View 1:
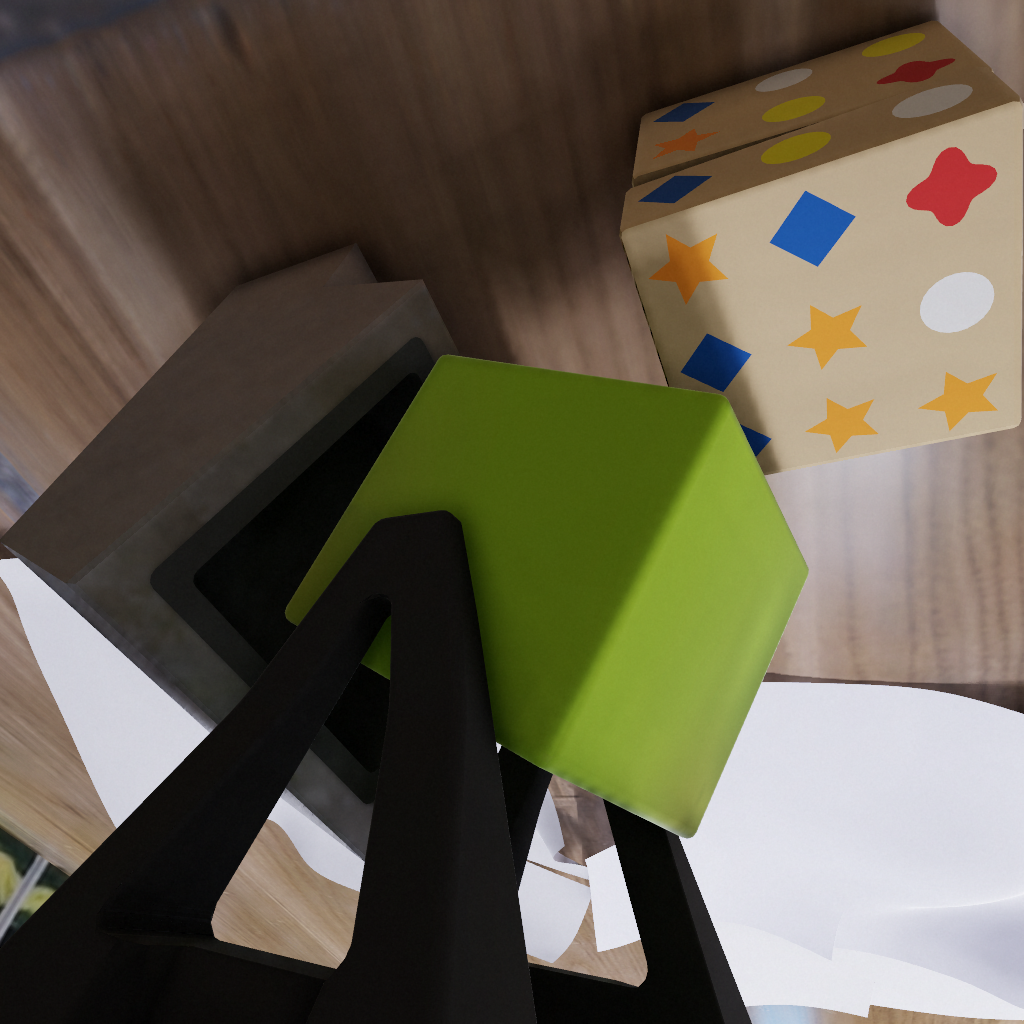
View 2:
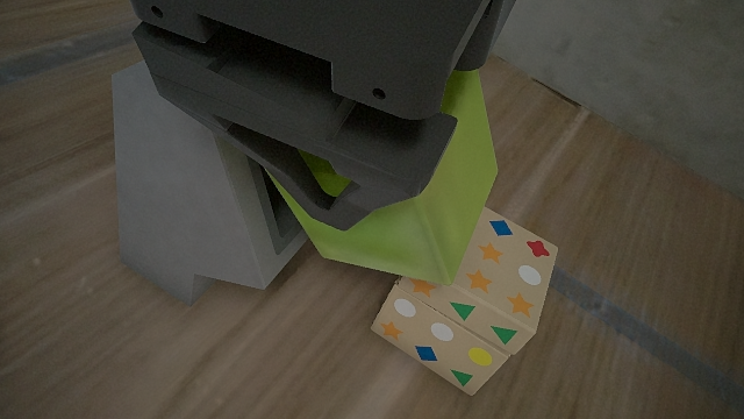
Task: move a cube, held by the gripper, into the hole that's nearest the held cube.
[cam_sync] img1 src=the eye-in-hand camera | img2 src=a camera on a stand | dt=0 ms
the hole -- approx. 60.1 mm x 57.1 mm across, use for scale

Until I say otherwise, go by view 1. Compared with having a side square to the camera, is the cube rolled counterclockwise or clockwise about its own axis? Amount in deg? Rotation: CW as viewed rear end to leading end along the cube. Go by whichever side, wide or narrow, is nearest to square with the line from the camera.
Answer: Clockwise, 12°

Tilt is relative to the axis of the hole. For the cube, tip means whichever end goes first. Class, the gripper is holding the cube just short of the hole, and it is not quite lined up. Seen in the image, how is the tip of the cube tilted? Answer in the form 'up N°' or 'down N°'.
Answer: up 4°

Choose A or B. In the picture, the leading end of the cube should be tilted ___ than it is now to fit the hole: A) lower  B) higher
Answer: A

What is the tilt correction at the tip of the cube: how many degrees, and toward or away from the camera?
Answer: 3° away from the camera

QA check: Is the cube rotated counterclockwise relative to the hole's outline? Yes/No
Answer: Yes

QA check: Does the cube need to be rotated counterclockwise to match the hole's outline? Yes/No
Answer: No

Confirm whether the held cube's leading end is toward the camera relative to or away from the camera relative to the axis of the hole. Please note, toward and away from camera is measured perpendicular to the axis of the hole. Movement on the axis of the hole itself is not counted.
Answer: Away

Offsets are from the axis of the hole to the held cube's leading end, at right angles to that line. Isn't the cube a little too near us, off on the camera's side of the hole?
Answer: No

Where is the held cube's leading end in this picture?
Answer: (452, 547)

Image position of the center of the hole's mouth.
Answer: (392, 577)

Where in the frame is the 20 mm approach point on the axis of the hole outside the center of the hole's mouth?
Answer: (461, 600)

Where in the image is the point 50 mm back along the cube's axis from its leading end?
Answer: (671, 631)

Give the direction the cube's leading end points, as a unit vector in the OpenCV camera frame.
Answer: [-0.74, -0.23, 0.63]

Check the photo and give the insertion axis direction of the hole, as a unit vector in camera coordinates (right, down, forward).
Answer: [-0.73, -0.15, 0.67]

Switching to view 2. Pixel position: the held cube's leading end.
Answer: (328, 161)

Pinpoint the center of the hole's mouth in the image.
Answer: (305, 136)

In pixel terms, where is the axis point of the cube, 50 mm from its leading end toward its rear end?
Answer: (446, 175)

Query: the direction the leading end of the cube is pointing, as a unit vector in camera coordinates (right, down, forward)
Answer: [-0.86, -0.14, 0.49]

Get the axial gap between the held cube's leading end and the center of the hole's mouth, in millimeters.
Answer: 8.1 mm

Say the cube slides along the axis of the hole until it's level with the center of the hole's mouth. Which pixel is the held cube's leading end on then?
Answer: (311, 159)

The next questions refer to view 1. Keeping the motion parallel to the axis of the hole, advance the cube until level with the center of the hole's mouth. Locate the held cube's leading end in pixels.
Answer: (425, 540)

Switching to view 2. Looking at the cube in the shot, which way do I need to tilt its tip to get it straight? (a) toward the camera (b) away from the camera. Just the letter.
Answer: a
